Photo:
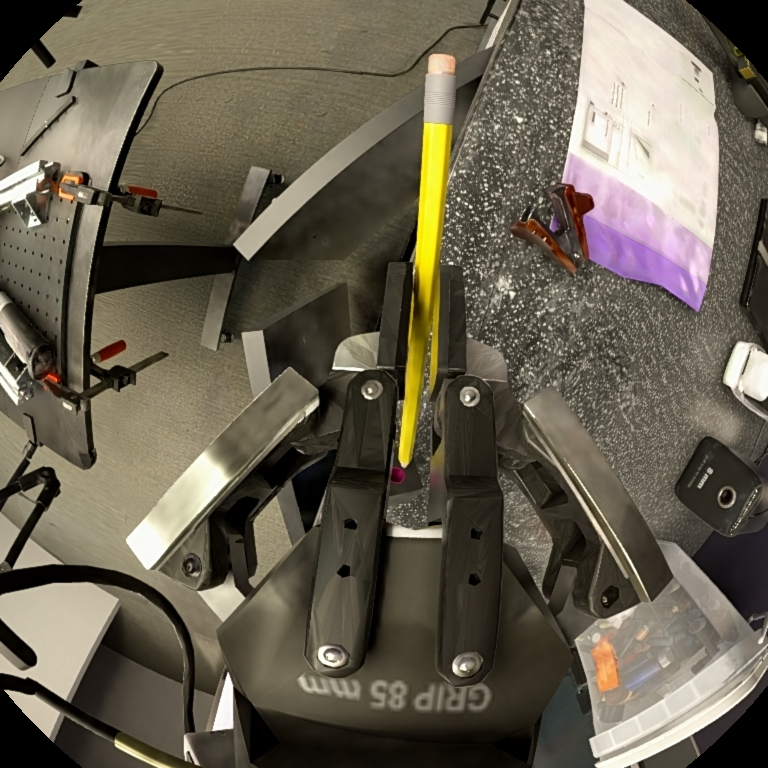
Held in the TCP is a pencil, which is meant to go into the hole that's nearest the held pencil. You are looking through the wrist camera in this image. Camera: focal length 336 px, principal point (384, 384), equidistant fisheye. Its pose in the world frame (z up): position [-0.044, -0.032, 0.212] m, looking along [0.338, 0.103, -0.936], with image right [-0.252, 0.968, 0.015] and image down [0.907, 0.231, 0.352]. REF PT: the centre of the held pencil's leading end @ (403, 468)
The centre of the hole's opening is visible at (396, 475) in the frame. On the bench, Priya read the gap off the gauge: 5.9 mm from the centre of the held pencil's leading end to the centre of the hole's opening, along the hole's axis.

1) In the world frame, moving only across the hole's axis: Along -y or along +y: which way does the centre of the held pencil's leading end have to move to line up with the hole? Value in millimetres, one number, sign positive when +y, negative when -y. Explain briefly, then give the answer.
Move right ≈ -3.0 mm, along [-0.07, 0.99, -0.10]
Move toward the bottom of the picture ≈ 2.0 mm, along [0.53, 0.12, 0.84]
y: -3.0 × 0.99 + 2.0 × 0.12 = -2.7 mm
Answer: -2.7
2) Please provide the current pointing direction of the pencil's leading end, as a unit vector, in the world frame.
[0.87, 0.22, -0.44]
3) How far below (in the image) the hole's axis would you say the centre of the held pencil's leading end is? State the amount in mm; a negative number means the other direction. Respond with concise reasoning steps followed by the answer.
Leading end at (403, 468), hole at (396, 475)
Gap along the axis ≈ 5.9 mm
Pushed straight in, it lands at (400, 472)
Its miss has a component of 3.1 px toward the top of the picture
Scale that way ≈ 1.56 px/mm
Offset = 3.1 / 1.56 = 2.0 mm
Answer: -2.0
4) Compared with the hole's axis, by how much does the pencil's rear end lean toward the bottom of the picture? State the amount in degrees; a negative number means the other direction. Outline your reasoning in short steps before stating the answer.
Leading end at (403, 468)
50 mm back along its center line: (410, 416)
If it were straight, that would be at (433, 428)
The difference has a component of 10.9 px toward the top of the picture
At about 1.89 px/mm, that's 10.9 / 1.89 = 5.8 mm
Its rear end leans asin(5.8 / 50) = 7° that way, so its leading end points toward the bottom of the picture
Answer: -7
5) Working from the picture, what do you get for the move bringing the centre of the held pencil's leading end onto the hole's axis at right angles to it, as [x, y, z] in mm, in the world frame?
[1.2, -2.7, 2.0]
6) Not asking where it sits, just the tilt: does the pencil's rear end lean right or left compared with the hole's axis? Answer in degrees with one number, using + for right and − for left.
-12
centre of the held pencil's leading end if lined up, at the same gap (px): (398, 471)
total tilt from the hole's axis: 14°
